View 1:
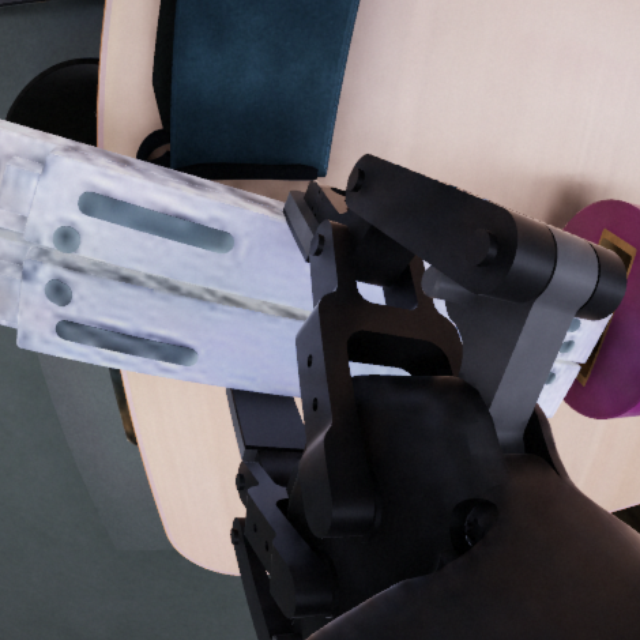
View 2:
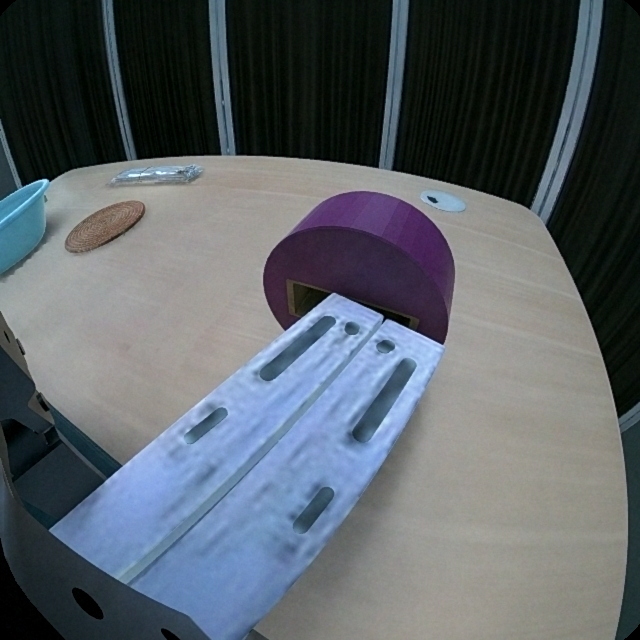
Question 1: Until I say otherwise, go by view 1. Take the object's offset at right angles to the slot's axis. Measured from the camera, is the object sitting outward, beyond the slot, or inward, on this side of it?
Outward
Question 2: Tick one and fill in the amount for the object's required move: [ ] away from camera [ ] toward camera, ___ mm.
Toward camera, 3 mm
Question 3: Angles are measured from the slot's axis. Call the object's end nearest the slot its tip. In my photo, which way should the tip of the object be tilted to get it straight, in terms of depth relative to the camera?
Toward the camera
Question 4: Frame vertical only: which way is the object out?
Toward the bottom
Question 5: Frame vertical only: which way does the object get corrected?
Toward the top
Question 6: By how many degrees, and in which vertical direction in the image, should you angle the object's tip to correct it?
7° up
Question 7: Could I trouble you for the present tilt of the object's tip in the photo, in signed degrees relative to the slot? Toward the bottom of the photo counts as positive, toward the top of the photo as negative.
+7°
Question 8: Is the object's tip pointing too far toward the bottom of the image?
Yes
